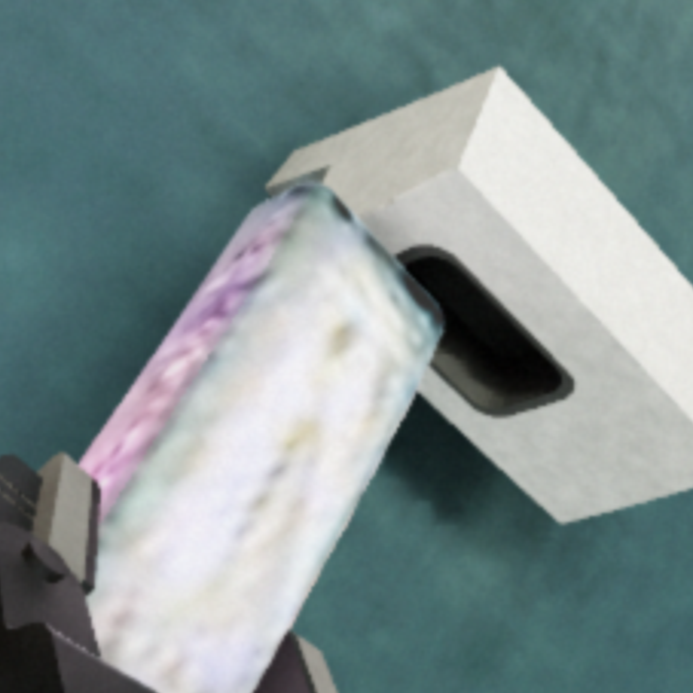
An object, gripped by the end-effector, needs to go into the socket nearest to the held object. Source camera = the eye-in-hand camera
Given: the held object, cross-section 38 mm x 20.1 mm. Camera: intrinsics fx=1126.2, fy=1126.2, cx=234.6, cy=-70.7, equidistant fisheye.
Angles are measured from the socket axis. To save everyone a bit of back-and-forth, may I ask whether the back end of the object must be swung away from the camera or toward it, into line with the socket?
Toward

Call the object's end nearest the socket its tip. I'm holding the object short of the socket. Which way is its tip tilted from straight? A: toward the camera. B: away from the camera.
A

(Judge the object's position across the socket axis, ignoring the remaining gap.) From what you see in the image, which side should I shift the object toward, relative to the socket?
The right

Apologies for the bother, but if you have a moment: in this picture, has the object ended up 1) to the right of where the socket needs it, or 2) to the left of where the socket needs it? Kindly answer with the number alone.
2

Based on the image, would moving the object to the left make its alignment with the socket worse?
Yes

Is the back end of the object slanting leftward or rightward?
It slants leftward.

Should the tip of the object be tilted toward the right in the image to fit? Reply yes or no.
no

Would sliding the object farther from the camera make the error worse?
No

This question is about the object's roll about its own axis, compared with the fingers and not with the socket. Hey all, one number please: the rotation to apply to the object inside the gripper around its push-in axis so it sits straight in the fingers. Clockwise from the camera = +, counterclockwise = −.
-7°

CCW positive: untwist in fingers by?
+7°

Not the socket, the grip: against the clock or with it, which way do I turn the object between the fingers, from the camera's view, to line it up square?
against
